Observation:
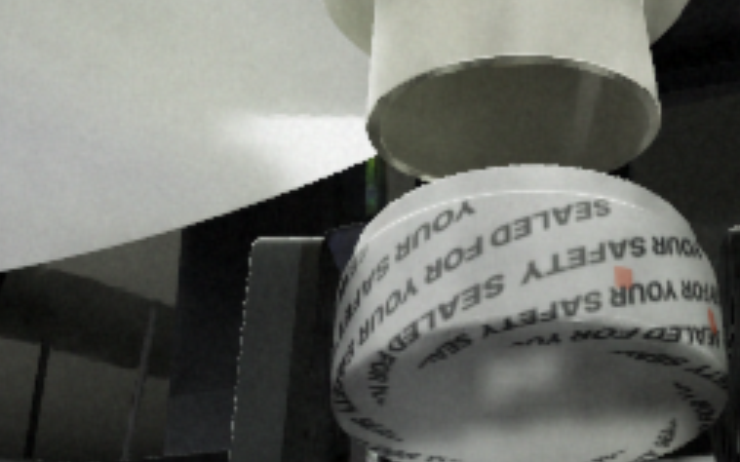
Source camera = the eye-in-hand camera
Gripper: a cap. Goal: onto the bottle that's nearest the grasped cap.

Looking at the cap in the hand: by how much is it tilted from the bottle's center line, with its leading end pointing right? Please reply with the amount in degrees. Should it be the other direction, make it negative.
1

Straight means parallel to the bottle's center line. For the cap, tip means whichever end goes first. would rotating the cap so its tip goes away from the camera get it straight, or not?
no

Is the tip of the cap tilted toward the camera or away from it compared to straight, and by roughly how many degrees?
Away from the camera, 11°

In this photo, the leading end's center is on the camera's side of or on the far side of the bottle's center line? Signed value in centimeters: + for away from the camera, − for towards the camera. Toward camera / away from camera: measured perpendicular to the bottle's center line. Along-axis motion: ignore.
0.19

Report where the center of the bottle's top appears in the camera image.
x=514, y=134

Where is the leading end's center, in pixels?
x=527, y=266

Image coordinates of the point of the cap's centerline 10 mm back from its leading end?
x=529, y=348

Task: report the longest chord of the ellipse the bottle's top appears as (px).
296 px

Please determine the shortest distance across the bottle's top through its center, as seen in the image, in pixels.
139 px

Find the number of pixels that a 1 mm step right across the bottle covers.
9.0

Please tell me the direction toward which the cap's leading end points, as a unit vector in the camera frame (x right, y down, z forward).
[-0.04, -0.86, 0.52]

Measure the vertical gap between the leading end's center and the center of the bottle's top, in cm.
1.50 cm

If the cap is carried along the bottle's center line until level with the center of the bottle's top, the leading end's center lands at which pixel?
x=521, y=142
